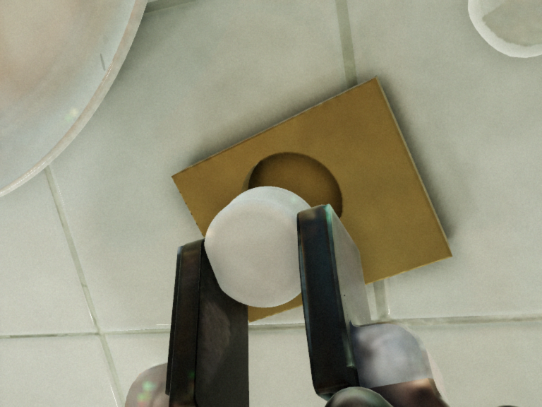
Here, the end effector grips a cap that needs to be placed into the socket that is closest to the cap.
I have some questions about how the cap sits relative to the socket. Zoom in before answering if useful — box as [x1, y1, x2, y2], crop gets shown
[180, 130, 390, 340]
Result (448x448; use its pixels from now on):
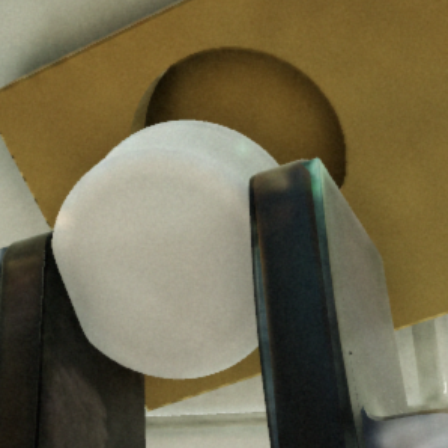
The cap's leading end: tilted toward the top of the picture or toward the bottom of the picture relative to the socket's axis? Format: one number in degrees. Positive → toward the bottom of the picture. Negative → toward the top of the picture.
4
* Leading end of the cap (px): (193, 230)
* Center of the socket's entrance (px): (235, 156)
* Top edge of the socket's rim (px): (236, 46)
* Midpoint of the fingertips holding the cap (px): (187, 244)
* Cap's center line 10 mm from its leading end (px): (170, 260)
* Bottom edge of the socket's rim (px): (233, 258)
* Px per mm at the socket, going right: 7.1
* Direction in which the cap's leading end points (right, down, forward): [0.24, -0.24, 0.94]
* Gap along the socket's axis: 26.9 mm
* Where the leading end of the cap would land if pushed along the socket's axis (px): (239, 159)
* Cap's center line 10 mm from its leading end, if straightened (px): (170, 266)
